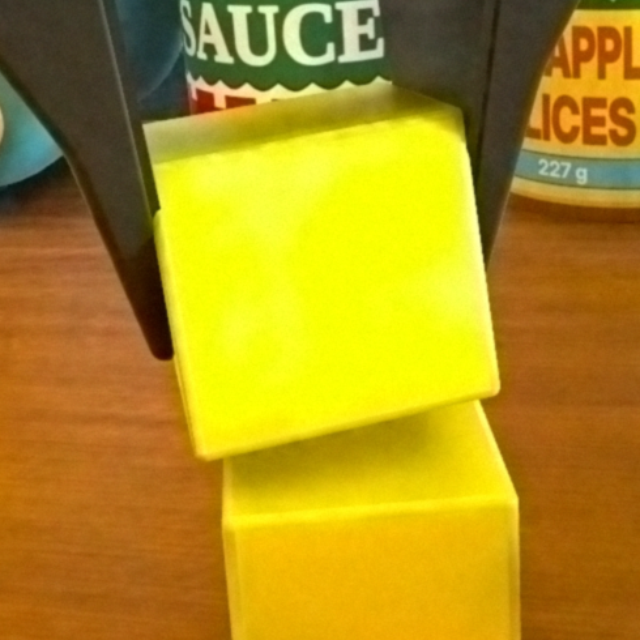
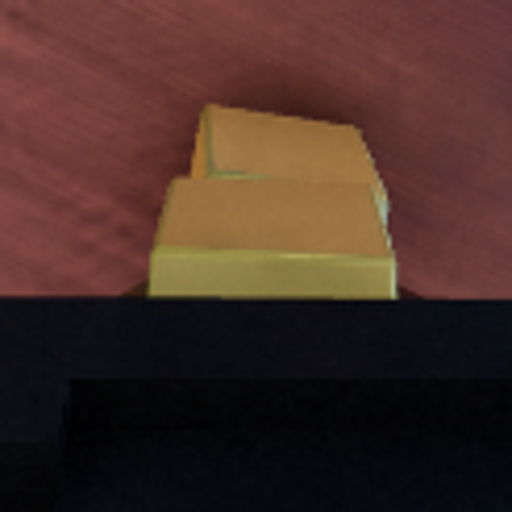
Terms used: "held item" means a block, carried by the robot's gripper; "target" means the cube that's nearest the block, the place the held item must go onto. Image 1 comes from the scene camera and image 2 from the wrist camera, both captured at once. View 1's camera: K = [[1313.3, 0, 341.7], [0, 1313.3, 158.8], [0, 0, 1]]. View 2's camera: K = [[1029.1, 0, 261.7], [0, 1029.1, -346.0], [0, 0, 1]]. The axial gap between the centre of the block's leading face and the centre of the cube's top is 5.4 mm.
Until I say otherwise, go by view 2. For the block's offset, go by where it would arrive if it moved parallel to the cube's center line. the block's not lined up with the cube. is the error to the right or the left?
to the left

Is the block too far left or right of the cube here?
left

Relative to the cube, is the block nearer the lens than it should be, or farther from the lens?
Nearer

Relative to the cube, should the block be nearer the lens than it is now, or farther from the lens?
Farther

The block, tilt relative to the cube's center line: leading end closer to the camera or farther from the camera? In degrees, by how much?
7.1° farther

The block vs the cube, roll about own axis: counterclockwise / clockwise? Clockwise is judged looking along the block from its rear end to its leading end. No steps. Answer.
Counterclockwise

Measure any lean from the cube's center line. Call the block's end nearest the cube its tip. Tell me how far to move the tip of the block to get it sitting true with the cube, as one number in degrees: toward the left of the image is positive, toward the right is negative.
3.0°

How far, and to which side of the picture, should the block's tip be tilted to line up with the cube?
3.0° to the left

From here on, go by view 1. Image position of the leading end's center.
[325, 384]

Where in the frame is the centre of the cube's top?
[358, 437]

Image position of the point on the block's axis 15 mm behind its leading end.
[303, 249]

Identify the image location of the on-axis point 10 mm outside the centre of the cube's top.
[353, 351]

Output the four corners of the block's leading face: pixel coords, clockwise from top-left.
[173, 372], [427, 318], [505, 396], [197, 466]

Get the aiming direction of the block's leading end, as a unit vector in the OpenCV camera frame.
[0.15, 0.97, 0.18]

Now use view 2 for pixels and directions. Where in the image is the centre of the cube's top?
[282, 284]

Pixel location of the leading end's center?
[268, 284]

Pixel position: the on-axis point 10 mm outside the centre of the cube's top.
[289, 321]

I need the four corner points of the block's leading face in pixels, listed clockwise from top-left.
[168, 175], [374, 181], [372, 398], [158, 391]

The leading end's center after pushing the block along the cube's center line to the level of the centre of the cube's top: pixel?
[265, 265]

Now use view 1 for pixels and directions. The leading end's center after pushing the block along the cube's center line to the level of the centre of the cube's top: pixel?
[328, 430]
